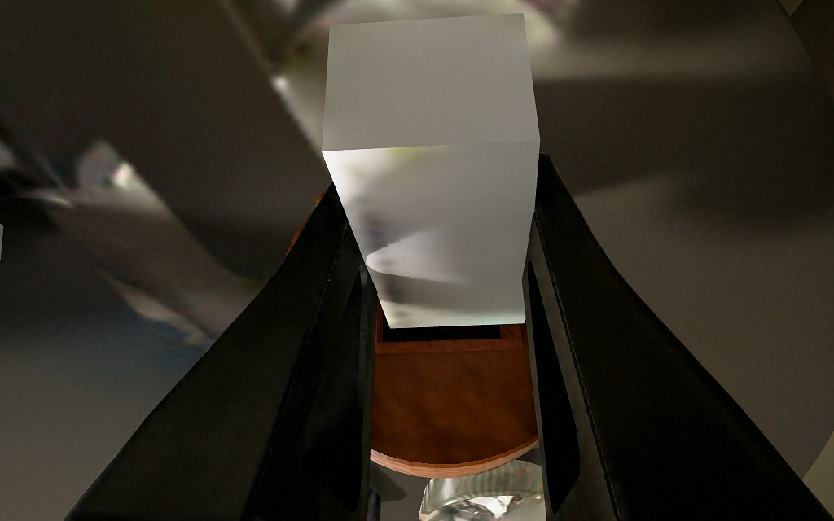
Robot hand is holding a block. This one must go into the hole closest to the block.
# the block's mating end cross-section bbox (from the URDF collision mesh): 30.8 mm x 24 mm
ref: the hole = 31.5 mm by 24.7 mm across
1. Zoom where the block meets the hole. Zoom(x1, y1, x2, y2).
zoom(250, 70, 650, 470)
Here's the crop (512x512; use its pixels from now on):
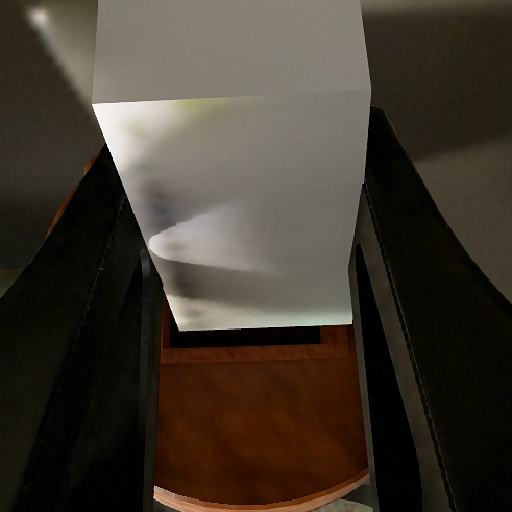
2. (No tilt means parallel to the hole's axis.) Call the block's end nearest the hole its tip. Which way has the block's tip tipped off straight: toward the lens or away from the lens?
Toward the lens, by 3°.
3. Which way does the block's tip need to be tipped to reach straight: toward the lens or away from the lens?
Away from the lens, by 3°.
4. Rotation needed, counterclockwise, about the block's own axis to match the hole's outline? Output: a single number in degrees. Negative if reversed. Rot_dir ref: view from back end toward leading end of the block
0
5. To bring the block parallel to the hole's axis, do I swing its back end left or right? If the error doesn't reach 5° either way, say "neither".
neither
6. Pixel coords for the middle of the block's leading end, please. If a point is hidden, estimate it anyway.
(262, 265)
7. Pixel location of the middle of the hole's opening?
(243, 285)
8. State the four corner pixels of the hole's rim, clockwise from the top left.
(163, 231), (319, 225), (328, 343), (162, 348)
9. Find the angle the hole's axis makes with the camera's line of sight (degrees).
21
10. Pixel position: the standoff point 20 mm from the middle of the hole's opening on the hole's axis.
(241, 244)
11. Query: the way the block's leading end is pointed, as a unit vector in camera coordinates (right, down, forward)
[0.06, 0.45, 0.89]
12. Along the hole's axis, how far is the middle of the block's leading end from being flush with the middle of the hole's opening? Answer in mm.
10.7 mm
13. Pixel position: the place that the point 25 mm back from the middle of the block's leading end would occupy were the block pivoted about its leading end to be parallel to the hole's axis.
(264, 204)
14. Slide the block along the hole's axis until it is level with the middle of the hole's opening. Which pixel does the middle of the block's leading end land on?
(261, 286)
